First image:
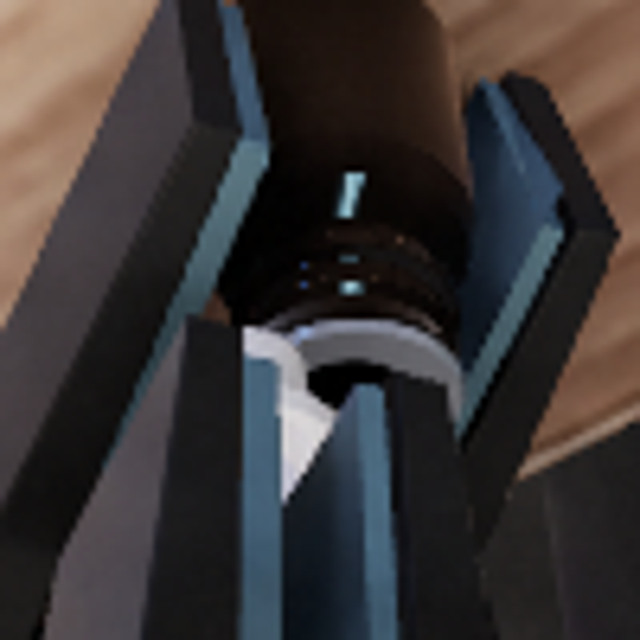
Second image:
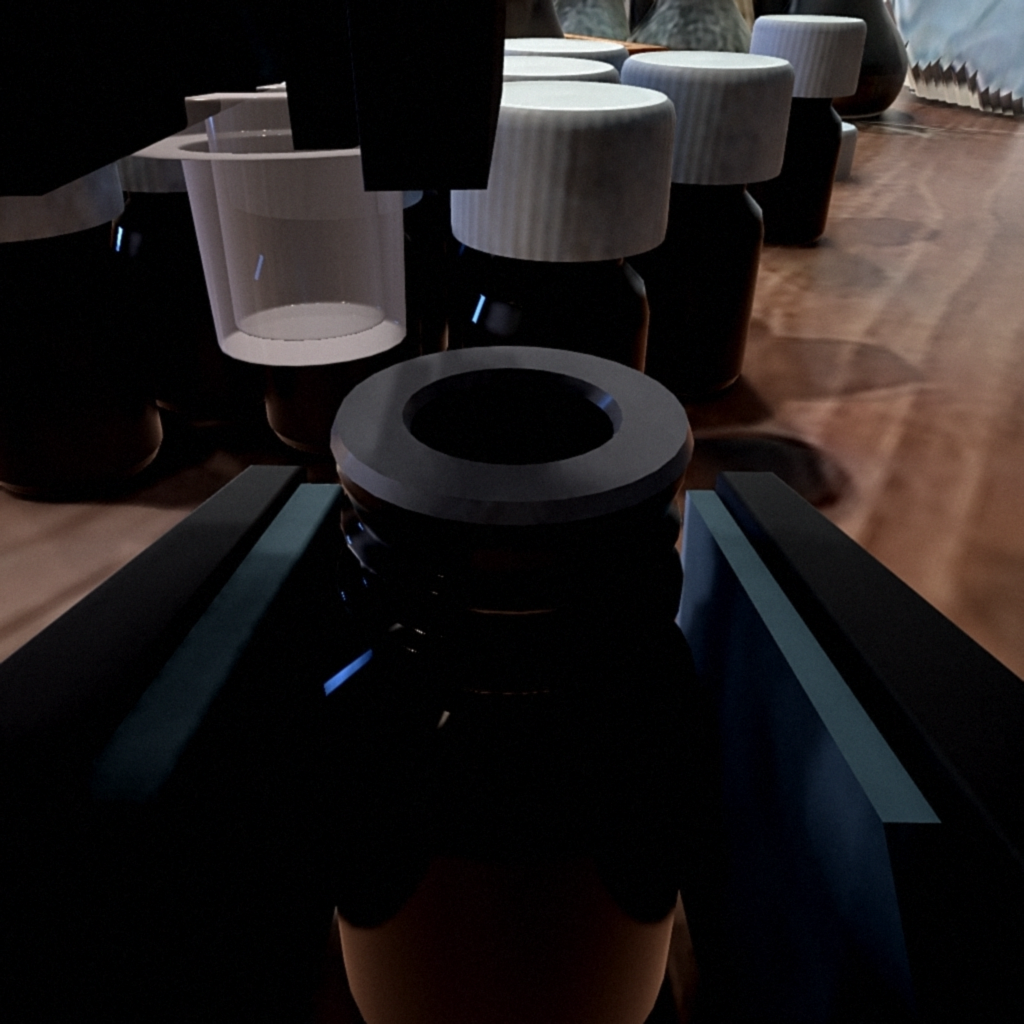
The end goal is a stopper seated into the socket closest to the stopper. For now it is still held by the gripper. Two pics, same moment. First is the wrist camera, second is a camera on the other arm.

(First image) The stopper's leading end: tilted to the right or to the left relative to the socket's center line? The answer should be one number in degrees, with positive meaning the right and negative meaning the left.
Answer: -1
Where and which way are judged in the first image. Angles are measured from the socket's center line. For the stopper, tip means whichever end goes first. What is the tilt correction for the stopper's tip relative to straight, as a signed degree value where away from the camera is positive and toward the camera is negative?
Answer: -5°
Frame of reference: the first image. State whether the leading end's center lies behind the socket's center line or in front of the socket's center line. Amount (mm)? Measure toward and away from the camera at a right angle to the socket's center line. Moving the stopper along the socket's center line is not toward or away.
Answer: In front, 7 mm
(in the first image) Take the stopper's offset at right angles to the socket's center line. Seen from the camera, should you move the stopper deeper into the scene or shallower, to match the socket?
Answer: Deeper
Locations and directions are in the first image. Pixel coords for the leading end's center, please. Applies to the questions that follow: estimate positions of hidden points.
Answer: x=242, y=374
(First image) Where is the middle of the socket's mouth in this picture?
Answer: x=350, y=407
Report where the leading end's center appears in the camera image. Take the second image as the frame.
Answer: x=314, y=338
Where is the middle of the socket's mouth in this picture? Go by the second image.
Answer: x=512, y=412
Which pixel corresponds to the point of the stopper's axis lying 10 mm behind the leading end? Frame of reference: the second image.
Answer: x=292, y=142
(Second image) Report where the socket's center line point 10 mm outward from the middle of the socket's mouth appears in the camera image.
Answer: x=515, y=219
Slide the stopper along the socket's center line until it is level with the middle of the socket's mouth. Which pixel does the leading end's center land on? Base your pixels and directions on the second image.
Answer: x=319, y=382
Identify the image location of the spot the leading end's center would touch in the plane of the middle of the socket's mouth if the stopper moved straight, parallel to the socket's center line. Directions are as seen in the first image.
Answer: x=241, y=350
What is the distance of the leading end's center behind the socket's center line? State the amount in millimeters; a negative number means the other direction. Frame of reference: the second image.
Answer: 5
